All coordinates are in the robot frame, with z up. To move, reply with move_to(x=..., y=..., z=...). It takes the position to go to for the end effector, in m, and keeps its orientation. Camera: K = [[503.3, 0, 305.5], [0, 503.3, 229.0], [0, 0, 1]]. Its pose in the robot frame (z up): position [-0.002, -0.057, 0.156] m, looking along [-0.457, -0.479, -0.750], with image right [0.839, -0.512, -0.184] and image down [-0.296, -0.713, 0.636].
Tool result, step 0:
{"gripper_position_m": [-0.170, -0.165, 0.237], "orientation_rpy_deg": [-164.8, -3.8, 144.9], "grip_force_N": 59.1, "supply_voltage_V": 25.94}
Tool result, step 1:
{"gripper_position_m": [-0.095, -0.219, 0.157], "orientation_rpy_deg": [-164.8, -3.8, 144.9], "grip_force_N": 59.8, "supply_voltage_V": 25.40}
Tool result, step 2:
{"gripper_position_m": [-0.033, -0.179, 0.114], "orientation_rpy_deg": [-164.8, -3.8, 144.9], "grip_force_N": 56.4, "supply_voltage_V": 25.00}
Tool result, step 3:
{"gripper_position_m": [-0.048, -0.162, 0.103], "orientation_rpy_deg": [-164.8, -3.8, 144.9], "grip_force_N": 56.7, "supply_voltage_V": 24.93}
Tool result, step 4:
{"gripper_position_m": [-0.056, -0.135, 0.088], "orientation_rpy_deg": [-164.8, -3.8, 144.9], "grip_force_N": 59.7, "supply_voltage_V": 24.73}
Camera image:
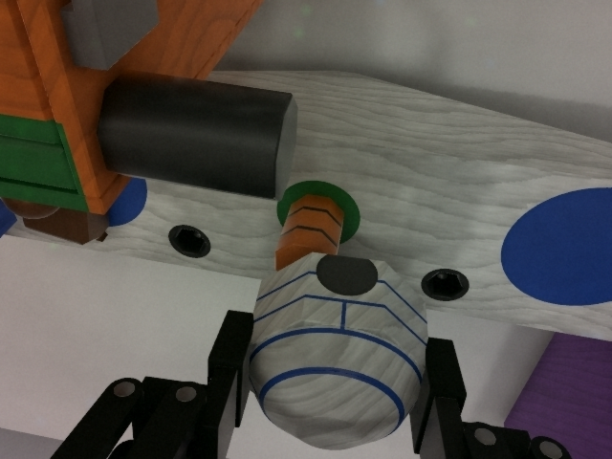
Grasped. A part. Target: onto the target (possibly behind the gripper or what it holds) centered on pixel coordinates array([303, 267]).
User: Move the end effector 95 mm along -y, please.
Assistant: move_to(x=-0.056, y=-0.230, z=0.088)
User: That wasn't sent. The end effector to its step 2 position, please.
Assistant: move_to(x=-0.033, y=-0.179, z=0.114)
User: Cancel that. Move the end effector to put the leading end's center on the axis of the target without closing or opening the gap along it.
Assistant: move_to(x=-0.063, y=-0.126, z=0.088)
